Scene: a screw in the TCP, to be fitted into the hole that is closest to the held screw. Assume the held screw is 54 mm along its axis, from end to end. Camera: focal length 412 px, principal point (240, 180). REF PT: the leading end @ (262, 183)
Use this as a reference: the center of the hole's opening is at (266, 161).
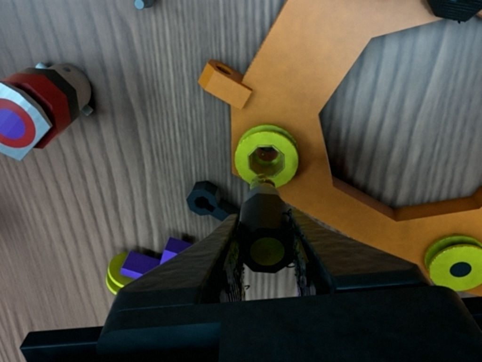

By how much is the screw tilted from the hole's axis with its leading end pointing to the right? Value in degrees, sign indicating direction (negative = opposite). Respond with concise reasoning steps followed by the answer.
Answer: Leading end at (262, 183)
50 mm back along its center line: (266, 245)
If it were straight, that would be at (251, 250)
The difference has a component of 14.0 px to the right
At about 2.65 px/mm, that's 14.0 / 2.65 = 5.3 mm
Its rear end leans asin(5.3 / 50) = 6° that way, so its leading end points to the left
So: -6

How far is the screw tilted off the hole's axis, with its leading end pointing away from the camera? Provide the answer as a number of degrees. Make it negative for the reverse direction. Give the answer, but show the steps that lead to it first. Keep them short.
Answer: If it were straight, the screw would be seen about 31° from end-on
It's seen about 28° from end-on
Its rear end leans 31 - 28 = 3° nearer to the camera, so its leading end points further from the camera
So: 3
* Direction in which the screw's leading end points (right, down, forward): [0.01, -0.46, 0.89]
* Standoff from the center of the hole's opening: 23.3 mm
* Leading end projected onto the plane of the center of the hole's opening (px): (265, 161)
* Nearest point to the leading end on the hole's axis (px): (262, 183)
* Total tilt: 7°
